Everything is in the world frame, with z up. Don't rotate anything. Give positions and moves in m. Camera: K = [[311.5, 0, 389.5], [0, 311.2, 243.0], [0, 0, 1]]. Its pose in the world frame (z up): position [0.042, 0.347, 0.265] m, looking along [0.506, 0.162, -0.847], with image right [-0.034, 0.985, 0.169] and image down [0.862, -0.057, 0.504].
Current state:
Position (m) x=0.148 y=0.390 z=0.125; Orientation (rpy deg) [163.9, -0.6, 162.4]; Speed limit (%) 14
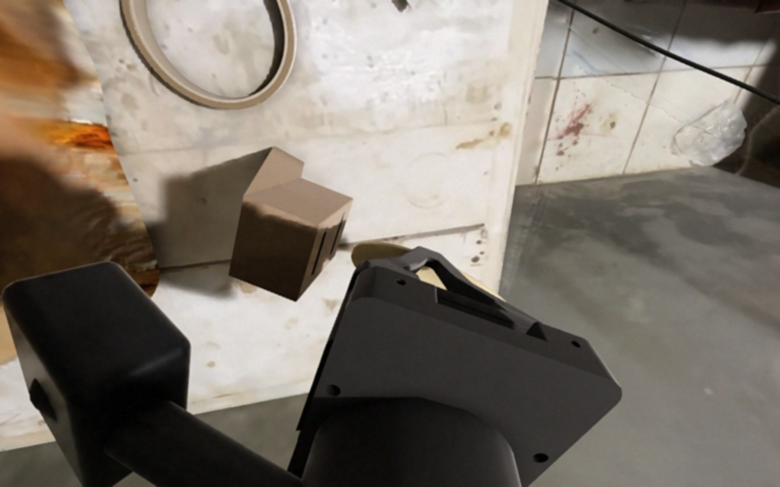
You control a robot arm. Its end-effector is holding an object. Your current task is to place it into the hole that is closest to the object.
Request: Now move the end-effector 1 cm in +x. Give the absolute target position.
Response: x=0.158 y=0.390 z=0.125
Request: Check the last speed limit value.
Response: 14%
